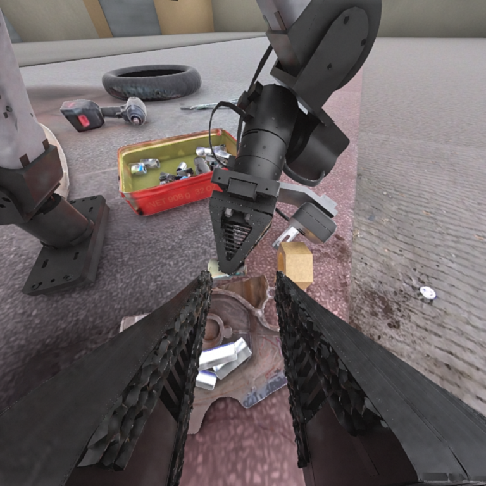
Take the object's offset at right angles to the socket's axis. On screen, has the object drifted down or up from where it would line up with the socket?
Down
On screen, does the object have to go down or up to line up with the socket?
Up
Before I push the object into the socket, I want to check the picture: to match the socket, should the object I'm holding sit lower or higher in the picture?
higher
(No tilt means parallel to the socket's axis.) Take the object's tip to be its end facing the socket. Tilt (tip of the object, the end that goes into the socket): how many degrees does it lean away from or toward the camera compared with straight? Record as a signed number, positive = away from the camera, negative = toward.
-9°
